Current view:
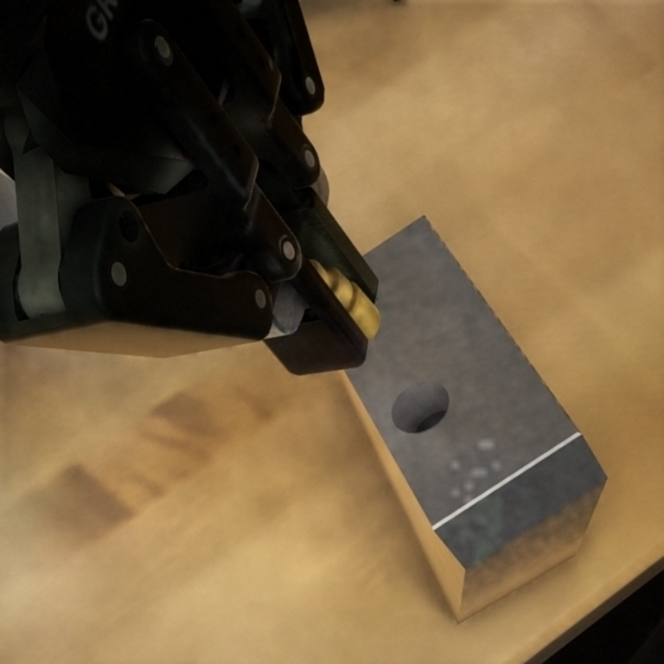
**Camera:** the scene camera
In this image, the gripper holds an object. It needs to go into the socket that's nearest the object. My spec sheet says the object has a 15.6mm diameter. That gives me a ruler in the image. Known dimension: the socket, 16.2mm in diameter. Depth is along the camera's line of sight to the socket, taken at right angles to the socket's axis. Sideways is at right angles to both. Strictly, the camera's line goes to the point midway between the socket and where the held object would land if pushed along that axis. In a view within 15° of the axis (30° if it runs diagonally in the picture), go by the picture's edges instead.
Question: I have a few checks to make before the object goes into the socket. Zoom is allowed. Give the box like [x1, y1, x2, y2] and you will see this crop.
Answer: [290, 270, 490, 470]
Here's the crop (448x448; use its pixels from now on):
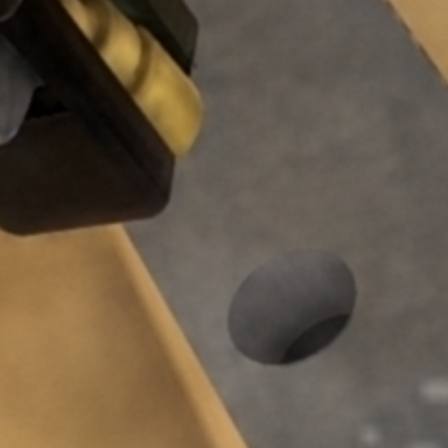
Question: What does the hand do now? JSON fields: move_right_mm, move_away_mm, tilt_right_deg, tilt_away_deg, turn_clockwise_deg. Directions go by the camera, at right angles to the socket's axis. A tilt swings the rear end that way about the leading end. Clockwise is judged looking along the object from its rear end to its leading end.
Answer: {"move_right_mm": 2.0, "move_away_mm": -4.0, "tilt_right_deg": 3, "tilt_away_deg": -2, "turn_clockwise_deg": 0}
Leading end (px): (142, 133)
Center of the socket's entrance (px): (291, 306)
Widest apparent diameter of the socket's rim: 139 px
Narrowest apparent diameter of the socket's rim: 104 px
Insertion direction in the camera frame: [0.43, 0.57, 0.70]
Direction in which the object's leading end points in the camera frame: [0.49, 0.55, 0.67]
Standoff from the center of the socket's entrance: 33.6 mm
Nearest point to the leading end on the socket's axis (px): (172, 143)
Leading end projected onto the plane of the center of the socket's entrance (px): (262, 295)
